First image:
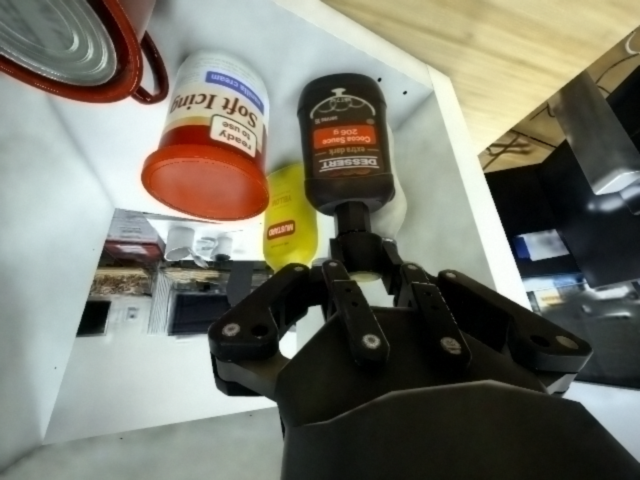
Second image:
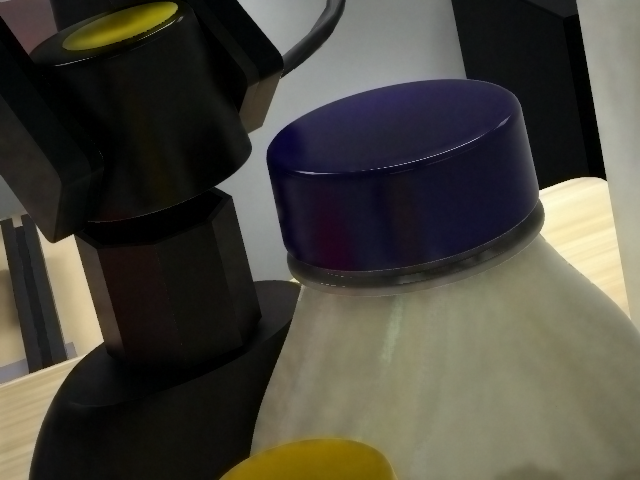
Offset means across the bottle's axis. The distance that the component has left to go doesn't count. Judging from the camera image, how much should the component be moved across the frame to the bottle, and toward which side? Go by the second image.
2.7 mm toward the left
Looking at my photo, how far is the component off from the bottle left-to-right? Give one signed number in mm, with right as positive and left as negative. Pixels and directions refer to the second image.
+2.7 mm
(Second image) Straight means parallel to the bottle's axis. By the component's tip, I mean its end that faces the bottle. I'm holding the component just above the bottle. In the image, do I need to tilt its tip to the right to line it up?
No
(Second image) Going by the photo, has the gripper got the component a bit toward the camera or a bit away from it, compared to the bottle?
A bit away from the camera, 3.1 mm.
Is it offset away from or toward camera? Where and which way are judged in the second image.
Away
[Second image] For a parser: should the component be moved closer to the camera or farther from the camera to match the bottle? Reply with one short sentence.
It should be moved closer to the camera.
